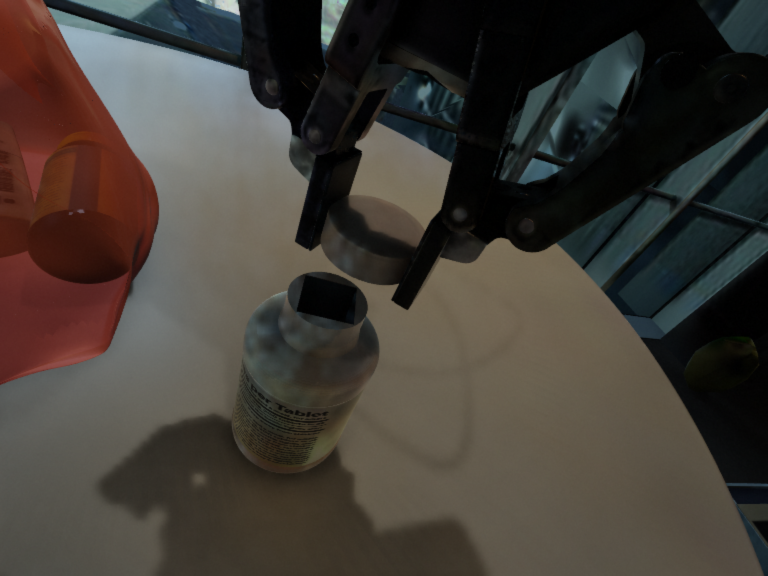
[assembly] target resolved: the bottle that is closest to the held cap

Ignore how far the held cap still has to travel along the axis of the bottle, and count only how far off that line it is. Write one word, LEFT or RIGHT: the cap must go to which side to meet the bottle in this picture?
LEFT

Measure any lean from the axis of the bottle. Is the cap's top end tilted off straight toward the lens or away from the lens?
Toward the lens, 2 degrees.

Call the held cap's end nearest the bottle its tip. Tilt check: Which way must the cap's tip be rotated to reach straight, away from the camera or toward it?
The tip must be rotated 2° toward the camera.

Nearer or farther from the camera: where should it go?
nearer
